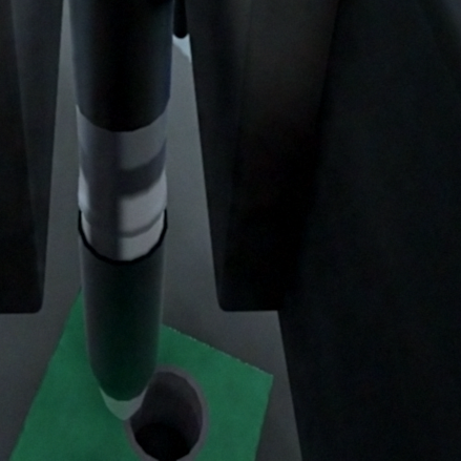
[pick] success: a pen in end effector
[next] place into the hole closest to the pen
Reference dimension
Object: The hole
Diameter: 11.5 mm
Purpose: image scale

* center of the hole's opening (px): [166, 415]
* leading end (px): [123, 410]
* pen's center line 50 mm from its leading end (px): [122, 228]
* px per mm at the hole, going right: 6.3
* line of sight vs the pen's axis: 20.6°

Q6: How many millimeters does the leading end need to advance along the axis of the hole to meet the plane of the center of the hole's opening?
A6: Hard to tell when looking along the axis: about 0 to 10 mm. A side view would help.
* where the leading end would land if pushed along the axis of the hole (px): [123, 418]
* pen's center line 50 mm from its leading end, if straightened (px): [130, 286]
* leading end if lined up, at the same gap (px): [167, 407]

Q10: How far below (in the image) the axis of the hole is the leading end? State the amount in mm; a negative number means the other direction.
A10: 0

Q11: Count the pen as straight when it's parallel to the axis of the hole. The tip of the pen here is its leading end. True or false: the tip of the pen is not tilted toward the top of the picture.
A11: True

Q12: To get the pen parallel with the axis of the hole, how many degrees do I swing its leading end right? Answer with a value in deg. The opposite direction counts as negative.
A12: -1.1
